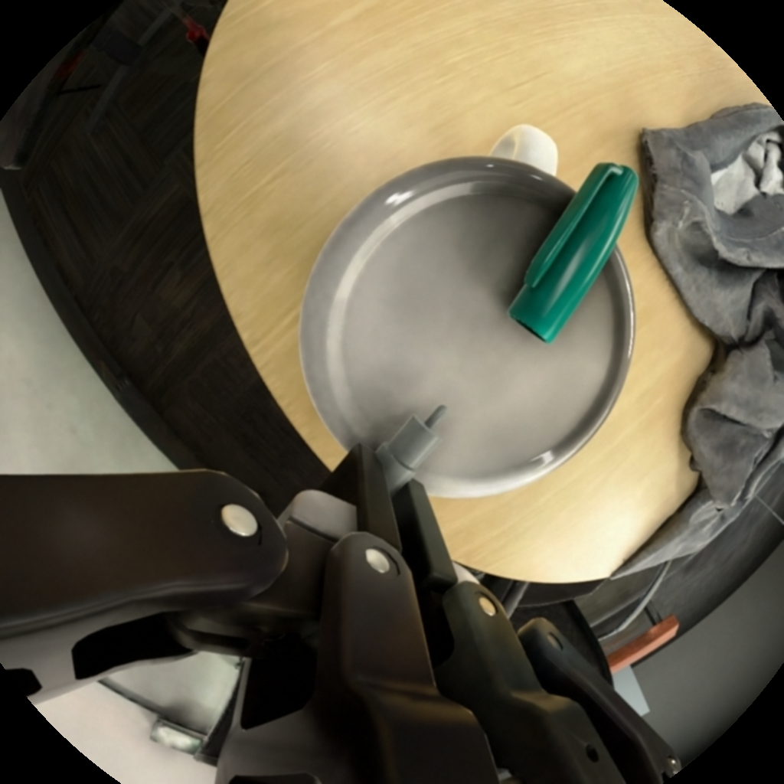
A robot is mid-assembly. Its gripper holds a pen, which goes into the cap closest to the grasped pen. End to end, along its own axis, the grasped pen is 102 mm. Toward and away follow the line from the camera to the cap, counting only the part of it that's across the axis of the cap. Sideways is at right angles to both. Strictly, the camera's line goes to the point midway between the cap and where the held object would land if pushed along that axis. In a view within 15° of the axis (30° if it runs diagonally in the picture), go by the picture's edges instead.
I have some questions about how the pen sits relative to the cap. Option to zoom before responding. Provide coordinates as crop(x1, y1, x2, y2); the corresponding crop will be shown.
crop(310, 230, 610, 530)
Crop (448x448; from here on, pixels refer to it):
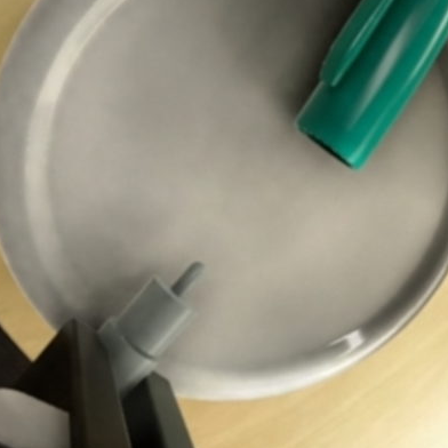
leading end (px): [203, 263]
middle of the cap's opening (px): [325, 147]
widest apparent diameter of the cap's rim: 71 px
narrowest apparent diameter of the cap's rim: 6 px
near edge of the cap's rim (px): [328, 145]
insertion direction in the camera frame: [0.54, -0.78, -0.31]
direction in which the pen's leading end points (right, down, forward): [0.63, -0.76, -0.15]
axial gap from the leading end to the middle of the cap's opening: 0.0264 m
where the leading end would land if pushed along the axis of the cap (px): [300, 128]

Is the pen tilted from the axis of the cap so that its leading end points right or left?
right

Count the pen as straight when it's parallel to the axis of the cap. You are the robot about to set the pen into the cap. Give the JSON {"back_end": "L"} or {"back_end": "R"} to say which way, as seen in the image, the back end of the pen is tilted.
{"back_end": "L"}

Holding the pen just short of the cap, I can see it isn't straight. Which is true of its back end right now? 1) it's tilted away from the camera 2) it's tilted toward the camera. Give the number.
2
